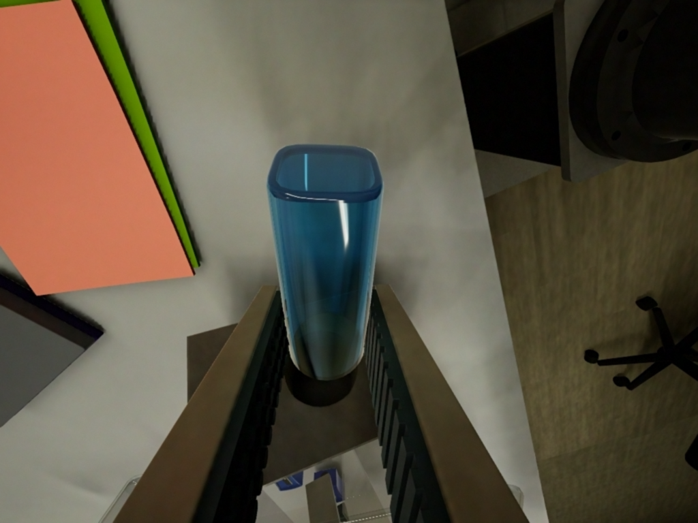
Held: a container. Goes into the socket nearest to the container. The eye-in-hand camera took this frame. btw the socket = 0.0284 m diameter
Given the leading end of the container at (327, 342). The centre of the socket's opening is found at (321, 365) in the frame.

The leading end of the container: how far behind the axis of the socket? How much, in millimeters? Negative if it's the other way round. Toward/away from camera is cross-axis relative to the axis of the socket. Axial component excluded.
2.8
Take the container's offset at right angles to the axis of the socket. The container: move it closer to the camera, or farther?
Closer
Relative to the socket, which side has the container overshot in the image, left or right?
Right
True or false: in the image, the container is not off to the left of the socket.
True
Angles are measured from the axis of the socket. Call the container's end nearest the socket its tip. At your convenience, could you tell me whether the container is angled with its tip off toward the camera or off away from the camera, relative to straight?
Toward
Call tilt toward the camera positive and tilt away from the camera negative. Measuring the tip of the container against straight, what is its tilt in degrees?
+9°
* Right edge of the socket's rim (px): (357, 363)
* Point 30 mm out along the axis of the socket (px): (320, 338)
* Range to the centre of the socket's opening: 11.3 cm
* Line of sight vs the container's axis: 28 deg
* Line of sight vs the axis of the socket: 15 deg
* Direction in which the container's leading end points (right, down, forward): [-0.05, 0.71, 0.71]
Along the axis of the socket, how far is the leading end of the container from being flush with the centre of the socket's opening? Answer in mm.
Unclear when looking along the axis: roughly 16 to 29 mm. A side view would help.
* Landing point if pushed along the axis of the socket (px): (327, 358)
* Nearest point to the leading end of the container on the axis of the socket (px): (320, 350)
